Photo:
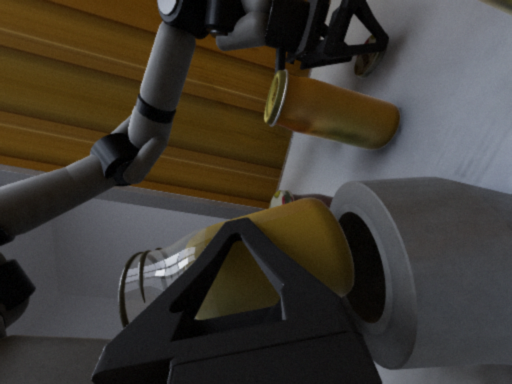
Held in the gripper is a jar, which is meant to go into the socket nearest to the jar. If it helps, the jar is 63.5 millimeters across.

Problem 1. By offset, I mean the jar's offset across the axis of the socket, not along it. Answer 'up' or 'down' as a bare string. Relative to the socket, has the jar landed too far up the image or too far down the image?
up

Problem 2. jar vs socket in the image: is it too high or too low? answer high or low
high

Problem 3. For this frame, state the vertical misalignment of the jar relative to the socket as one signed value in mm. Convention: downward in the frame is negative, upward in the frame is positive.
+14.2 mm

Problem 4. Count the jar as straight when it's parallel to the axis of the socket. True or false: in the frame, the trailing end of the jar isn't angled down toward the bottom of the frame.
False

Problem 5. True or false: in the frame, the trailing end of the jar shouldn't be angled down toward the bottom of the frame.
True
